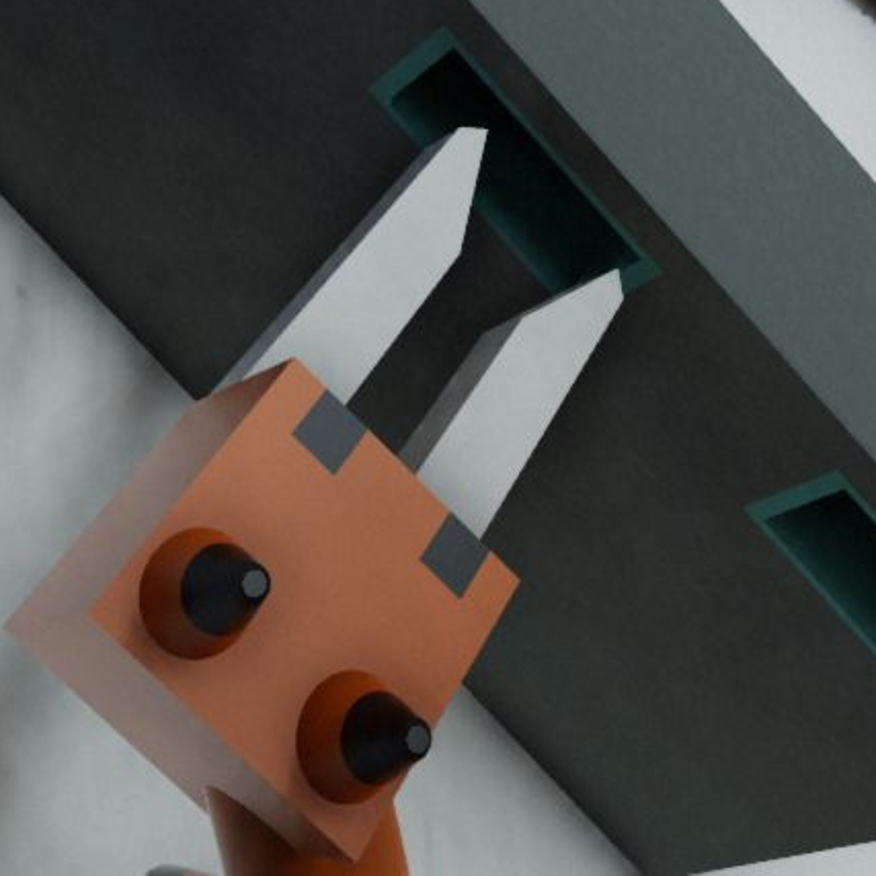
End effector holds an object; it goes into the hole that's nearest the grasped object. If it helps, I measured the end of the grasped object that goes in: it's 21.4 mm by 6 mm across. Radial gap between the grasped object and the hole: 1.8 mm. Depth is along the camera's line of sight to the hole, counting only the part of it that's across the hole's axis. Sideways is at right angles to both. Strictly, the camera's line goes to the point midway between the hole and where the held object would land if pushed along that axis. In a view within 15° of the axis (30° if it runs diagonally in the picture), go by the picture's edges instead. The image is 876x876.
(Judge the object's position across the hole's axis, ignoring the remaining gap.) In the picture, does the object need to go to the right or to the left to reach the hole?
It needs to go to the left.
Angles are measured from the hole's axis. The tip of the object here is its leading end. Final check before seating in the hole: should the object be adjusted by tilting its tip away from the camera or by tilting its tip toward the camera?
It should be adjusted by tilting its tip 14° away from the camera.
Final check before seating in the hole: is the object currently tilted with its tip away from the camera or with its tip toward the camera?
It is tilted with its tip 14° toward the camera.
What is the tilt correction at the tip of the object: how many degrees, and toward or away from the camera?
14° away from the camera
